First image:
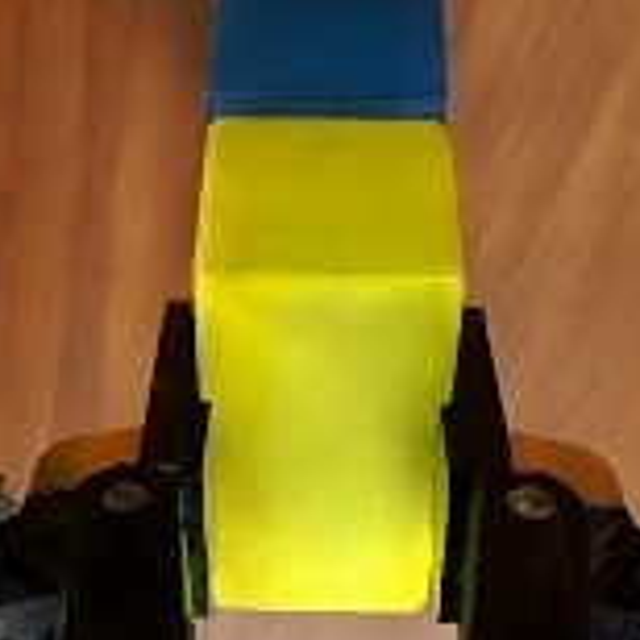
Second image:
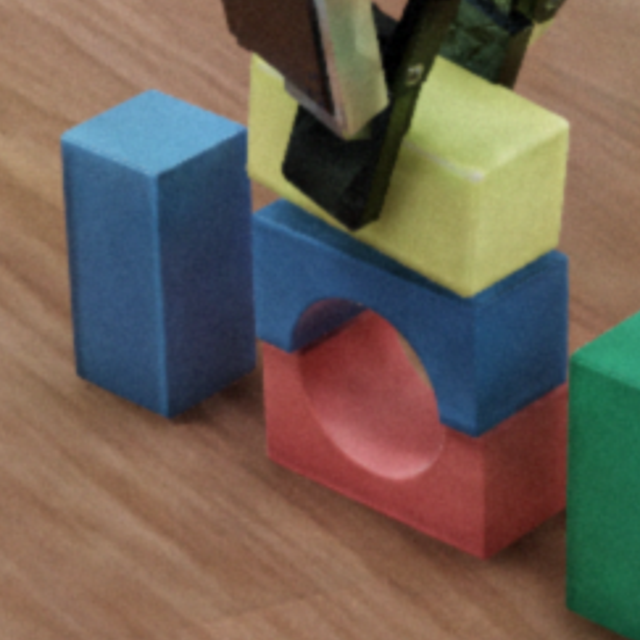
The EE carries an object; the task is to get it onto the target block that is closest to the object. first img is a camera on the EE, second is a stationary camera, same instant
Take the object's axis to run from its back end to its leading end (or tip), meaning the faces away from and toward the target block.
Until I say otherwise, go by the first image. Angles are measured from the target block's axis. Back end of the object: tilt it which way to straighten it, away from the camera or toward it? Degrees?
Away from the camera, 6°

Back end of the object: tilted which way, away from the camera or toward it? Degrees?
Toward the camera, 6°

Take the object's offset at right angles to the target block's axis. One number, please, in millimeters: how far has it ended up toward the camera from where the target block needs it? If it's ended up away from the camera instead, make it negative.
-1.7 mm

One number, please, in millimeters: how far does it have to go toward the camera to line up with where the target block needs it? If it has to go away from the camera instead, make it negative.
+1.7 mm

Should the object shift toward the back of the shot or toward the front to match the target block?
Toward the front
